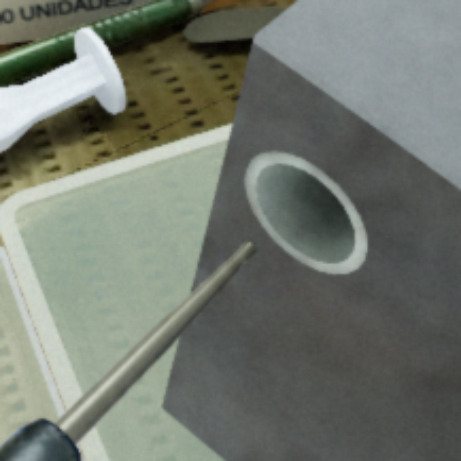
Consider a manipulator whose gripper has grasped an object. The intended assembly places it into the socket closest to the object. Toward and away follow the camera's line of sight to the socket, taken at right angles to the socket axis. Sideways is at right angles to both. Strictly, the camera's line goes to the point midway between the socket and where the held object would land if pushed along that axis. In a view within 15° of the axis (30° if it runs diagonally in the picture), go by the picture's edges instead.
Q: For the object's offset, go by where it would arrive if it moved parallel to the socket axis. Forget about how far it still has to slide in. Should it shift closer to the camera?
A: Yes
